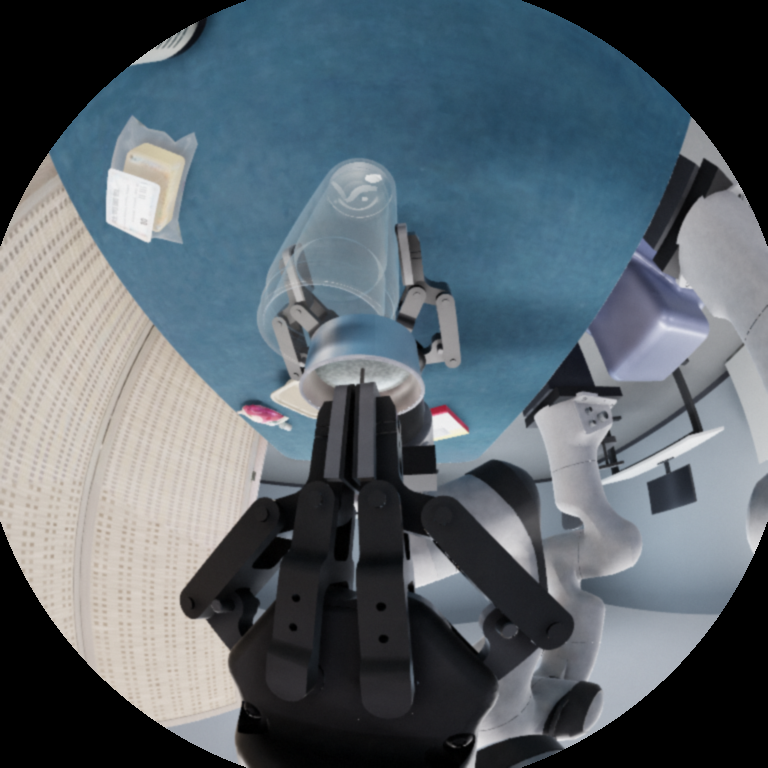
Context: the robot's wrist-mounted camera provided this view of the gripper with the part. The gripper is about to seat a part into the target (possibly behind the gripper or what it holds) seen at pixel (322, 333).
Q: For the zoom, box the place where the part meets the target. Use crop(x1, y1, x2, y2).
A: crop(210, 160, 530, 480)
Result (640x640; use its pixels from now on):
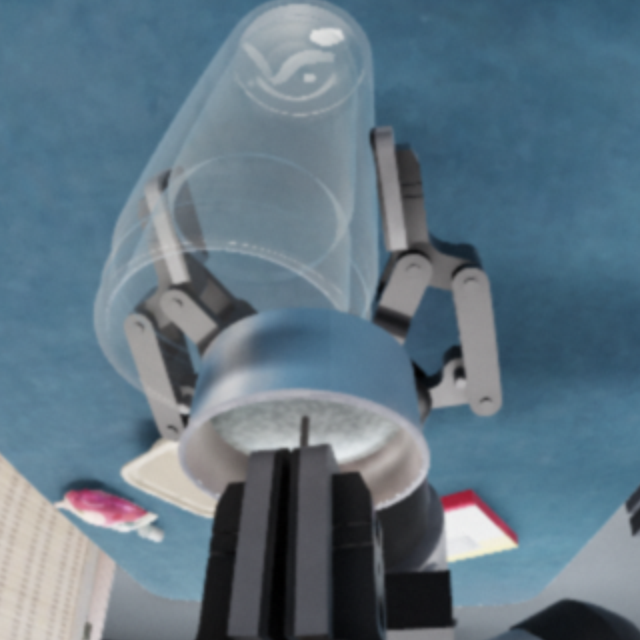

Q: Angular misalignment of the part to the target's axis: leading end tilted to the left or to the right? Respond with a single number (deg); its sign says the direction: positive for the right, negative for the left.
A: -2

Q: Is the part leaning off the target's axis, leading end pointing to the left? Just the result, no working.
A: Yes

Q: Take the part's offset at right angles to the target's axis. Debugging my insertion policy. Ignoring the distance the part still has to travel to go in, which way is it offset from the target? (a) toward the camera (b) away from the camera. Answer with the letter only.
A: b

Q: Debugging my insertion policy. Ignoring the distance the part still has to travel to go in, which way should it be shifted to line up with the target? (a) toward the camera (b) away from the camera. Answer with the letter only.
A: a

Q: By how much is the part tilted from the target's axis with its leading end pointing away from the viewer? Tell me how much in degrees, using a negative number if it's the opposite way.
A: 1

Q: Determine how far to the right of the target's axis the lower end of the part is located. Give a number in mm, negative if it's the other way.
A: 18.9

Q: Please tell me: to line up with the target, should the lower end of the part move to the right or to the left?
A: Left

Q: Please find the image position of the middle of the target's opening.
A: (225,346)

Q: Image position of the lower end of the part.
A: (306,383)

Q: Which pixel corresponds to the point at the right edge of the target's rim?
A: (346,362)

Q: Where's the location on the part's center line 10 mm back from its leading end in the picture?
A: (305,420)

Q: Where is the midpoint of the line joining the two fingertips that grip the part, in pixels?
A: (301,502)

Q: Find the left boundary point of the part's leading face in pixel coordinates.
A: (200,371)

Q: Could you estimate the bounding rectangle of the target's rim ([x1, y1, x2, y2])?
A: [108, 253, 348, 413]

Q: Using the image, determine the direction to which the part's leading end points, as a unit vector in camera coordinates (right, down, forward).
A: [-0.01, -0.86, 0.52]

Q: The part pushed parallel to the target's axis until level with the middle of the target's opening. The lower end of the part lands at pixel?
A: (308,366)
